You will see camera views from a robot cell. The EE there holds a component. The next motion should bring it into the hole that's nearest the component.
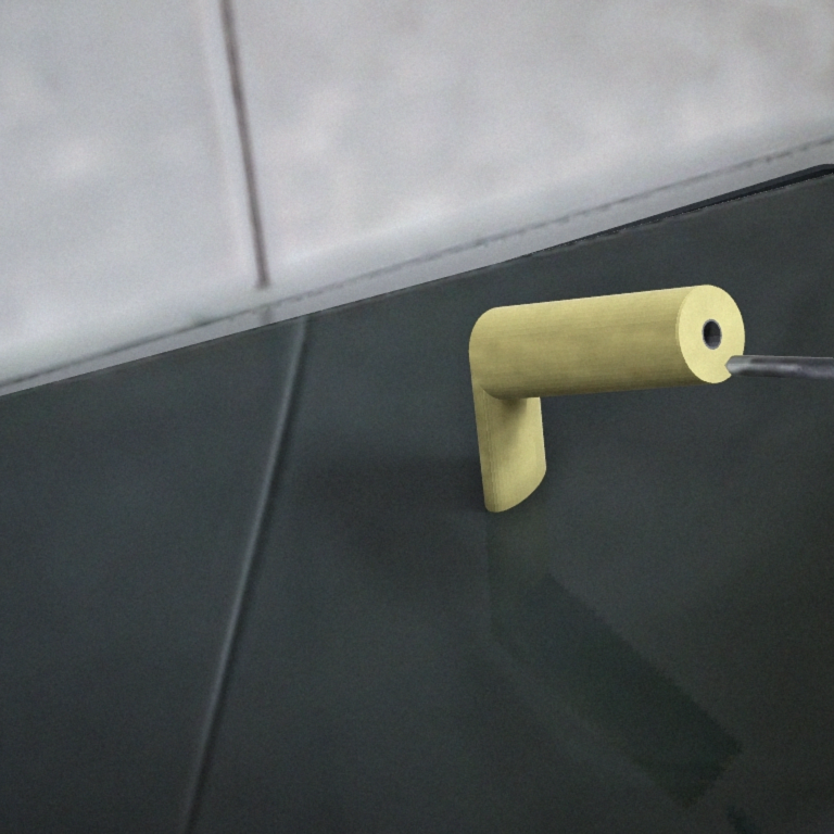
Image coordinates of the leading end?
(724, 365)
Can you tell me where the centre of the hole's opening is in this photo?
(711, 334)
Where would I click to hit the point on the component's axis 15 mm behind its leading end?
(779, 366)
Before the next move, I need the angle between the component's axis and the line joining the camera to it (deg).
40 degrees
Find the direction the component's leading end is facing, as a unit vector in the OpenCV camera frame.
[-0.56, -0.02, 0.83]
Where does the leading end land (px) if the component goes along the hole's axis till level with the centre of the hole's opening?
(703, 367)
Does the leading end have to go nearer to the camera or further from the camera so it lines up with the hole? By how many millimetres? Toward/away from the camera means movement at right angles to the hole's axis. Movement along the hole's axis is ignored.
Further, 3.0 mm
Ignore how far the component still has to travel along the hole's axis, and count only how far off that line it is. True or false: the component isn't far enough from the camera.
True
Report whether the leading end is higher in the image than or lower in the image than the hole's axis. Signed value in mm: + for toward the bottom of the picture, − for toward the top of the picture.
5.8
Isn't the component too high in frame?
No
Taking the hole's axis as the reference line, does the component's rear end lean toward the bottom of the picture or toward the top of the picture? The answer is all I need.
Down
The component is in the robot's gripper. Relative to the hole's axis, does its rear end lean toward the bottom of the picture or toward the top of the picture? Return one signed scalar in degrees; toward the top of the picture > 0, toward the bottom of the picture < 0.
-4
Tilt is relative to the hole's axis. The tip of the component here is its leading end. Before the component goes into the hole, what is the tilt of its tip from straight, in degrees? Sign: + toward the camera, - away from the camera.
-9°
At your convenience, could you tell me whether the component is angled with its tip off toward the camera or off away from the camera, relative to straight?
Away
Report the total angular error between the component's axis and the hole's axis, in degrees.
9 degrees
